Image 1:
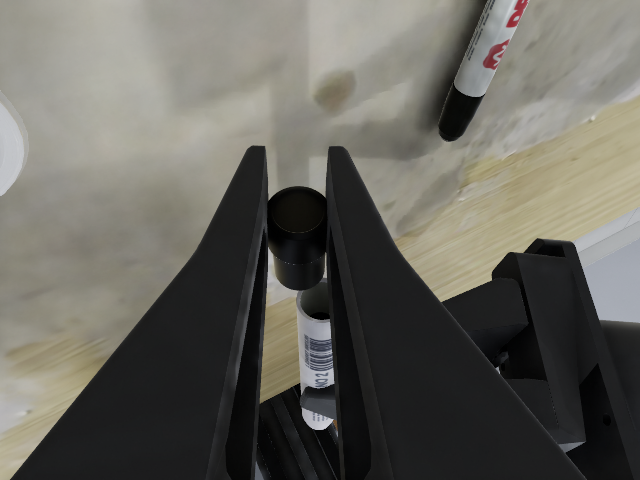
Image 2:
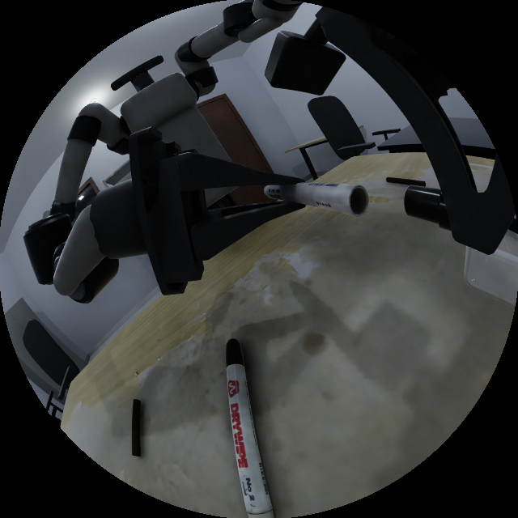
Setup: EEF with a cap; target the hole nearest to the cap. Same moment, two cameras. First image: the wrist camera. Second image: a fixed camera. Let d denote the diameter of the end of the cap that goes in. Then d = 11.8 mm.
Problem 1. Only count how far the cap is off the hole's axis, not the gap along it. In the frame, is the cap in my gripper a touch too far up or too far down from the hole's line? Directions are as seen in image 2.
up
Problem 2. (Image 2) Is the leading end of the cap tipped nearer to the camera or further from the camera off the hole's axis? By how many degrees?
0°
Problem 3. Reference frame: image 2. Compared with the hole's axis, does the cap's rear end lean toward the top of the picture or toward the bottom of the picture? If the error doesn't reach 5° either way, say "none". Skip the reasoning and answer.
none
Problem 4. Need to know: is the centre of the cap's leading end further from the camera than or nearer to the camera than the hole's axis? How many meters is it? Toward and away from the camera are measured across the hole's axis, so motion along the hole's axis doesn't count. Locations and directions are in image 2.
0.0052 m further
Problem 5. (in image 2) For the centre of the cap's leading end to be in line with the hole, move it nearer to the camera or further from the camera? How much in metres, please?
0.0052 m nearer
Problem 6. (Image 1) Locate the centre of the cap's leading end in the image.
(299, 269)
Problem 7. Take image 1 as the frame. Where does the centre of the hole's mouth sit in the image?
(322, 299)
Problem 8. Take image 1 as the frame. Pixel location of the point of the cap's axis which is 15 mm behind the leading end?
(298, 235)
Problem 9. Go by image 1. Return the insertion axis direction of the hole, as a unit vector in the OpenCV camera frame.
[-0.01, 0.56, 0.83]
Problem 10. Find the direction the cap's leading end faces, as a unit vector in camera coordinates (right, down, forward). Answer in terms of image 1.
[-0.02, 0.53, 0.84]
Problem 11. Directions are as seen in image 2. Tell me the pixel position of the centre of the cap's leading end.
(410, 200)
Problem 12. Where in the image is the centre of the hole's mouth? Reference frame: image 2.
(359, 201)
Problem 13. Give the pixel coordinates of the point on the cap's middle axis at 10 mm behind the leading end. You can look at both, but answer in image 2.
(433, 205)
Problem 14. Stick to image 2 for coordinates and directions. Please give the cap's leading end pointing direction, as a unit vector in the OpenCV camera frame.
[-0.30, -0.34, 0.89]
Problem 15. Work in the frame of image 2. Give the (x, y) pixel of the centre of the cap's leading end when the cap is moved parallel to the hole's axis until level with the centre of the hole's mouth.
(367, 192)
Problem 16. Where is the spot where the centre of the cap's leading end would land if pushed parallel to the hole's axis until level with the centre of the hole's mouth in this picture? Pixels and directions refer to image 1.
(301, 312)
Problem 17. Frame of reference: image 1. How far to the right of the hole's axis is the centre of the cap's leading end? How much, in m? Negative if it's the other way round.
-0.0056
